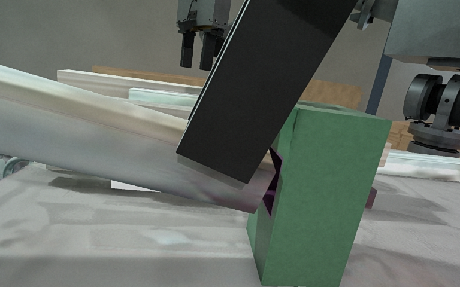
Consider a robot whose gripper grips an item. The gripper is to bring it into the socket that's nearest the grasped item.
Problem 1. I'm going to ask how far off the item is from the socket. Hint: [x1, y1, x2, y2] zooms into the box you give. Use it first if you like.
[110, 57, 340, 287]
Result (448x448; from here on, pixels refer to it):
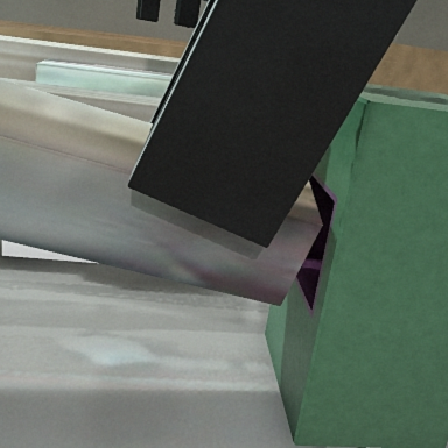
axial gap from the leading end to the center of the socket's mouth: 0.0045 m
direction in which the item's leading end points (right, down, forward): [0.95, 0.27, 0.18]
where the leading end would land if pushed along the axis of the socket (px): x=312, y=236
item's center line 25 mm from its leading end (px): x=192, y=207
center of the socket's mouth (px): x=308, y=233
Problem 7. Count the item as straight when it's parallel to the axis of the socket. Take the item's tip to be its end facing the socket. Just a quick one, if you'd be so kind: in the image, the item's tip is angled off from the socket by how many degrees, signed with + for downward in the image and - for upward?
+9°
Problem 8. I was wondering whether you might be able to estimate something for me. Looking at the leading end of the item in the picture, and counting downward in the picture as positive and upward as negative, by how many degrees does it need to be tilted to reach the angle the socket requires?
-9°
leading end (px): x=293, y=234
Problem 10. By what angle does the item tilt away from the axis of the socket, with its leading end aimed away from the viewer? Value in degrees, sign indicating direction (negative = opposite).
4
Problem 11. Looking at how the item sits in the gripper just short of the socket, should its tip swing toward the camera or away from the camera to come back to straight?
Its tip should swing 4° toward the camera.
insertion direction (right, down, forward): [0.99, 0.10, 0.14]
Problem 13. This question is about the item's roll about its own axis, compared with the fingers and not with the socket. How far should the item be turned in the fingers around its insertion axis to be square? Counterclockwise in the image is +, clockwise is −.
11°
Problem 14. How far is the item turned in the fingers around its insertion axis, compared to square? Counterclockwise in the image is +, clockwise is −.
-11°
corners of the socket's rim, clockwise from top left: x=304, y=166, x=334, y=201, x=311, y=311, x=287, y=257
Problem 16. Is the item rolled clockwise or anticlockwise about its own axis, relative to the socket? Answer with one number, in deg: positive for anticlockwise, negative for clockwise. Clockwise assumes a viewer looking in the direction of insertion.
-13
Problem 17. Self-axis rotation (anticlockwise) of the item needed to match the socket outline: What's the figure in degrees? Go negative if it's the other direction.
13
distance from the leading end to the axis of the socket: 0.0035 m
